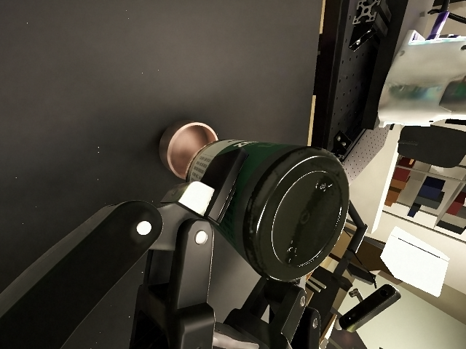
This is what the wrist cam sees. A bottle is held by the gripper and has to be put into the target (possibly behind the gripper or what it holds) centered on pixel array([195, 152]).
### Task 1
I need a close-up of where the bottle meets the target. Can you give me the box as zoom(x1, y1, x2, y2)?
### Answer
zoom(70, 30, 350, 310)
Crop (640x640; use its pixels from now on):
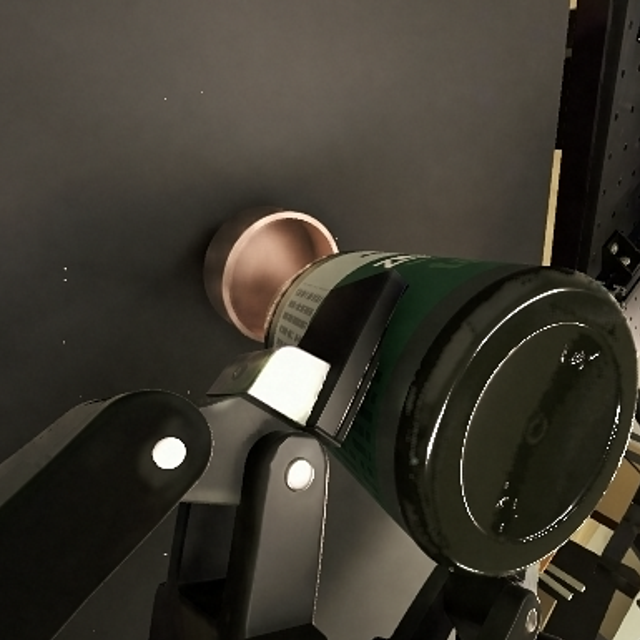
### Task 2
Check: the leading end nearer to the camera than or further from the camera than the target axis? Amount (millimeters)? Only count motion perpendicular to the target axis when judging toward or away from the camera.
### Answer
Further, 18.7 mm
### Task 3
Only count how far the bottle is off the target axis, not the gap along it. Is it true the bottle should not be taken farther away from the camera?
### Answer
Yes
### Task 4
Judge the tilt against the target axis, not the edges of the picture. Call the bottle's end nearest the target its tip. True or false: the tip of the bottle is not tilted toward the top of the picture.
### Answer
True
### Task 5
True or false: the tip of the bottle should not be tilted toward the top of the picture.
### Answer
False
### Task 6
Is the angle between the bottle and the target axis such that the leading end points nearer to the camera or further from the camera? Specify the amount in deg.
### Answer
Further, 16 degrees
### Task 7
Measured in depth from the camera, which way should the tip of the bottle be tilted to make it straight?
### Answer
Toward the camera
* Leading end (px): (321, 325)
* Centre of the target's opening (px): (287, 280)
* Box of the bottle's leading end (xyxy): [263, 267, 371, 381]
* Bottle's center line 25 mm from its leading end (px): (347, 338)
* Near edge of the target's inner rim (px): (236, 252)
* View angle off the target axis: 35 degrees
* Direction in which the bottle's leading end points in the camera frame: [-0.49, -0.19, 0.85]
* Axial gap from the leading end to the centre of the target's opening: 8.9 mm
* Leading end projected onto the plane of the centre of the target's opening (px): (308, 319)
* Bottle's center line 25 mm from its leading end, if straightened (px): (360, 347)
